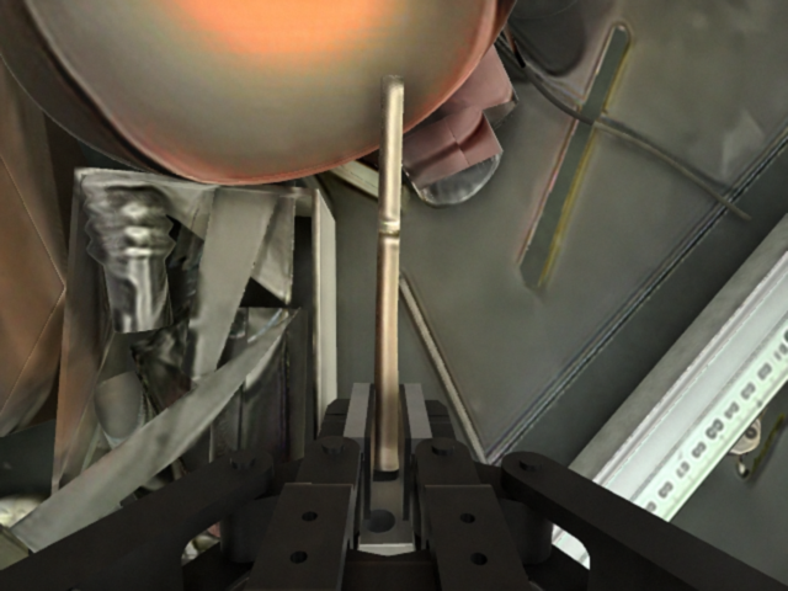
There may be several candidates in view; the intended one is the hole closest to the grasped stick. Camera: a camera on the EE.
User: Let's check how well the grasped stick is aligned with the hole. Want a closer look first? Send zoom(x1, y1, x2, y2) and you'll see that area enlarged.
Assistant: zoom(330, 360, 470, 500)
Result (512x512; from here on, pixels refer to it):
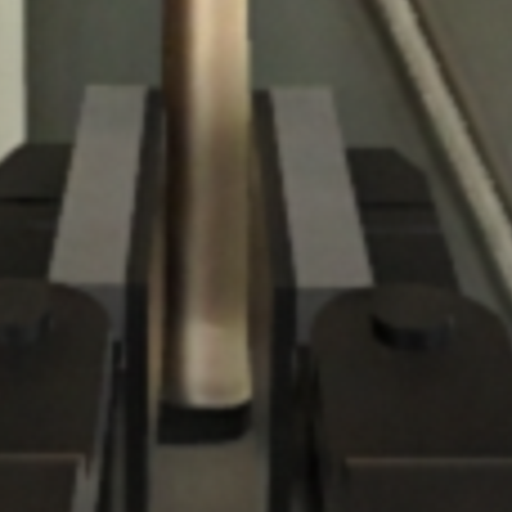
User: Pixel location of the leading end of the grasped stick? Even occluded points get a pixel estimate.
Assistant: (204, 393)
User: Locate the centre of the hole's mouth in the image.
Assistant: (182, 411)
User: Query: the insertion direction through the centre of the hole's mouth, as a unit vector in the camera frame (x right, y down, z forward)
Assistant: [0.01, 0.96, 0.28]
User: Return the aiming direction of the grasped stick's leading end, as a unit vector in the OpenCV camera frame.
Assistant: [-0.02, 0.97, 0.24]
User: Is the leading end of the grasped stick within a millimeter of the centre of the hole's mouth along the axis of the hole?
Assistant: yes
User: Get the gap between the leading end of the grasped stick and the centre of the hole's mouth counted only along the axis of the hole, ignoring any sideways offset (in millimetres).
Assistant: 0 mm
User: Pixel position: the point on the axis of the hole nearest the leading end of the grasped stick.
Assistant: (182, 407)
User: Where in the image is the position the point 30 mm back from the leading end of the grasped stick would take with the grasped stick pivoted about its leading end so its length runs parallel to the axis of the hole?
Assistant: (200, 79)
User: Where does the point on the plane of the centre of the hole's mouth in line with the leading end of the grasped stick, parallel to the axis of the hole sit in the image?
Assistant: (204, 396)
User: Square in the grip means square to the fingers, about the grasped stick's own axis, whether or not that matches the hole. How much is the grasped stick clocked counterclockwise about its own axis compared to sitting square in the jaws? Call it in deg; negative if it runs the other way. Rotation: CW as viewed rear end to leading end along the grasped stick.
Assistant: 0.9
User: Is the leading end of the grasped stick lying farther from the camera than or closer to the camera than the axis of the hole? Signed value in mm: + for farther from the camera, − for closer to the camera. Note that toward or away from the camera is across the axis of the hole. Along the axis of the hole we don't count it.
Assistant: 2
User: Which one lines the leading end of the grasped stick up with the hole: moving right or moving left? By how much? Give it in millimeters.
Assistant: left, 2 mm
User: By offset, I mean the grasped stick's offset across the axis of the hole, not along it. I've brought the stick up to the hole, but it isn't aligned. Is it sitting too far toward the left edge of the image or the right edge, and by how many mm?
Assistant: The right edge, 2 mm
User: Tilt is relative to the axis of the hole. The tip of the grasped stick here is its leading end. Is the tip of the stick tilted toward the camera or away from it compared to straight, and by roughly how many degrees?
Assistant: Toward the camera, 2.4°
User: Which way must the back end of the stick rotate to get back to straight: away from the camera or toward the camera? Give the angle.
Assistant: Toward the camera, 2.4°
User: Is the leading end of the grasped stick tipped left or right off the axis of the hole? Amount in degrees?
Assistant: left, 1.5°
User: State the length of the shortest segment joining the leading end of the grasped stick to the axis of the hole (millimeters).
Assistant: 3 mm
